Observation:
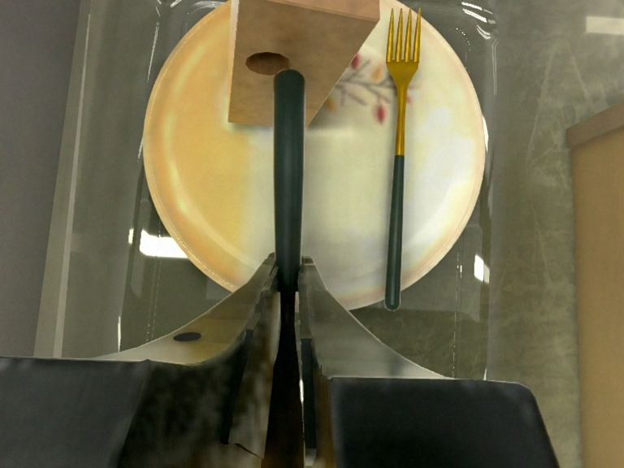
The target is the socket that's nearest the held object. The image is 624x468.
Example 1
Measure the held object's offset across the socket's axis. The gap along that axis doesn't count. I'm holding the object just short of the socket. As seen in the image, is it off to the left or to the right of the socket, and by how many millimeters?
To the right, 8.7 mm

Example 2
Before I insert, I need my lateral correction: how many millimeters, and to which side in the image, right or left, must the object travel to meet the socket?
8.7 mm, left

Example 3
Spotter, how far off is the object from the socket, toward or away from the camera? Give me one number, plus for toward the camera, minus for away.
+2.1 mm

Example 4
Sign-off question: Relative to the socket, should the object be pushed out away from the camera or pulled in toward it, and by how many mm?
Out away from the camera, 2.1 mm

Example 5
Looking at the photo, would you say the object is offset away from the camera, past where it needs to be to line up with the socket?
No

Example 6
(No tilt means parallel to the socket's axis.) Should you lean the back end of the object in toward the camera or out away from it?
away

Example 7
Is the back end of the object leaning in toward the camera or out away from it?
toward

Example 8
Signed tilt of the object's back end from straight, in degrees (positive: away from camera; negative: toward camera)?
-3.5°
